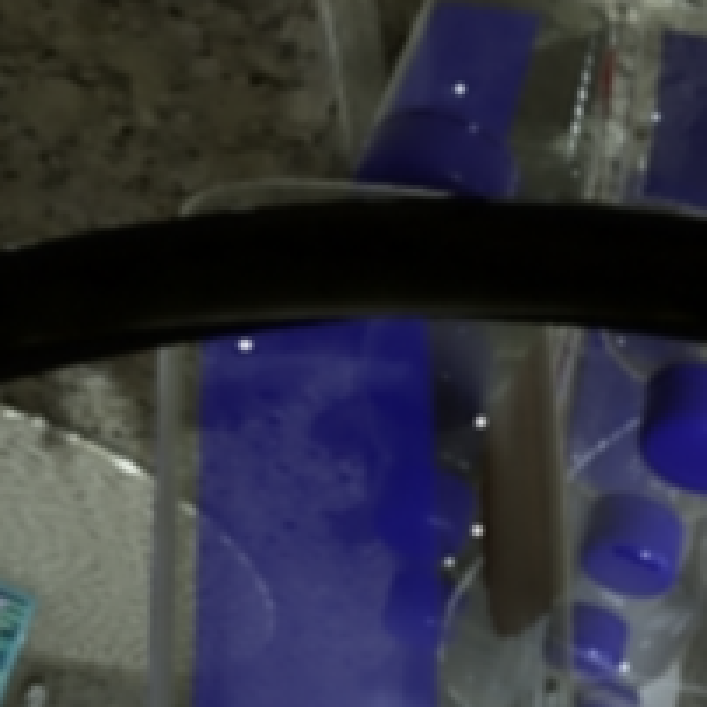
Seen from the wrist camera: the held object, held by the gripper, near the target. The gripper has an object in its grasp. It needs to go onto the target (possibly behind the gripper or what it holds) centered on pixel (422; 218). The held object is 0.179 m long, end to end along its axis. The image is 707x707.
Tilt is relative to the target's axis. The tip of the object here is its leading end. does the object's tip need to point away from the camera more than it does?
yes
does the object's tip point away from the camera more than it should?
no
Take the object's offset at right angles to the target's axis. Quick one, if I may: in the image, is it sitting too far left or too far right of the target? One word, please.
left
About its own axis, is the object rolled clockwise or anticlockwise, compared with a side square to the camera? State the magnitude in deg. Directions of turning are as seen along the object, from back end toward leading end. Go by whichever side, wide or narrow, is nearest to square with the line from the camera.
7° clockwise
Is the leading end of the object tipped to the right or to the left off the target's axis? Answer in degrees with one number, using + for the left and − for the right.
17
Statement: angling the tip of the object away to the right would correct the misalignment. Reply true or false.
true
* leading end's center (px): (344,264)
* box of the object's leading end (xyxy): [192, 173, 522, 345]
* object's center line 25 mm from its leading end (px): (348,375)
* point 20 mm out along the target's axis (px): (400,283)
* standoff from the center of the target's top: 19.6 mm
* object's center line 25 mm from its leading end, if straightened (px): (309,359)
